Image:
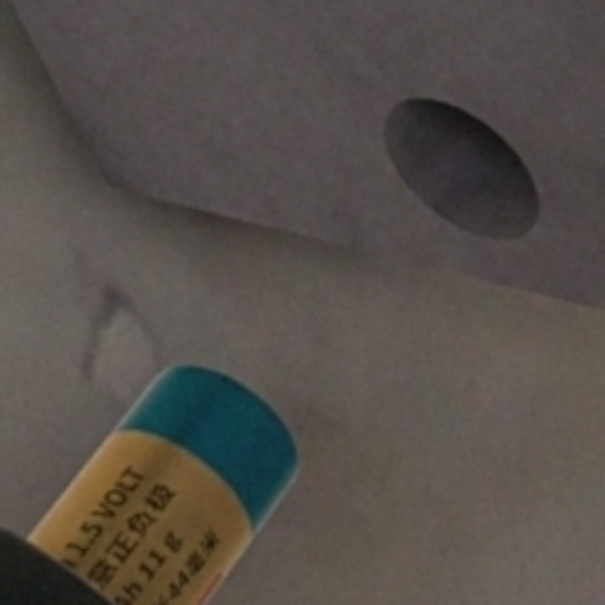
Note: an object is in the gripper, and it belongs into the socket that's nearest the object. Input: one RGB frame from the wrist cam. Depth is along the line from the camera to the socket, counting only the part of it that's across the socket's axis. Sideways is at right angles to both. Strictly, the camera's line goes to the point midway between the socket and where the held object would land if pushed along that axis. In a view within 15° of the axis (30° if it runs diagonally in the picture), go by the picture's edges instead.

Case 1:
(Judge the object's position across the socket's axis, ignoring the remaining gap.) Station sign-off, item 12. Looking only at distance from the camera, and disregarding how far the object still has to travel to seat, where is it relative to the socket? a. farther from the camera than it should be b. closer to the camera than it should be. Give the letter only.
b
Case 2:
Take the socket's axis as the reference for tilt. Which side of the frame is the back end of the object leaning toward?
Right
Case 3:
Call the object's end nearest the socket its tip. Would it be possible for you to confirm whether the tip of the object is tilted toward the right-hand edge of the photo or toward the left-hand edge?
It is tilted toward the left-hand edge.
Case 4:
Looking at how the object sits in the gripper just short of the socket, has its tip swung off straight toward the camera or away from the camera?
Its tip has swung 5° away from the camera.
